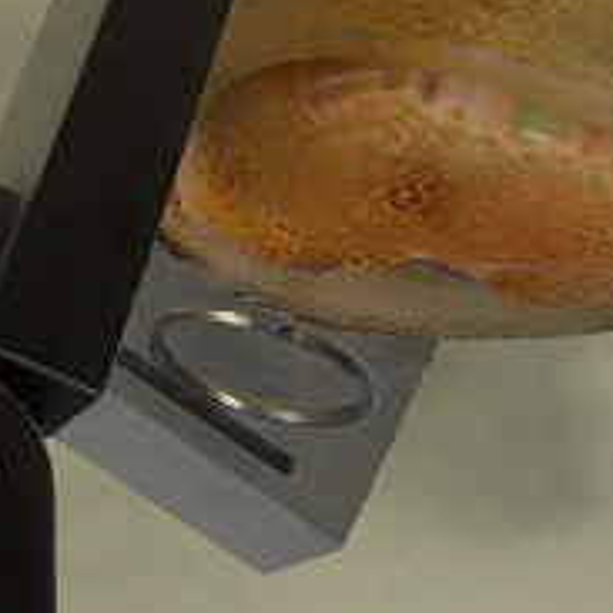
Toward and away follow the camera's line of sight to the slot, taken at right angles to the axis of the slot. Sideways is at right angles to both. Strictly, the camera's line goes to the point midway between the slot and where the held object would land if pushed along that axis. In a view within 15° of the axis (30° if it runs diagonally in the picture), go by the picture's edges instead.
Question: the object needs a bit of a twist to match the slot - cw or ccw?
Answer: cw
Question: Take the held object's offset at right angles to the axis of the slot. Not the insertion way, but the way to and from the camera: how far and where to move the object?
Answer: 3.5 mm farther from the camera
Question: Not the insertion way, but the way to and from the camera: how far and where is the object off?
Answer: 3.5 mm too close to the camera
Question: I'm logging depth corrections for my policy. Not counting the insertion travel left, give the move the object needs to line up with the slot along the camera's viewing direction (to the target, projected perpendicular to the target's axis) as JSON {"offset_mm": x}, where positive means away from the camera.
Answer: {"offset_mm": 3.5}
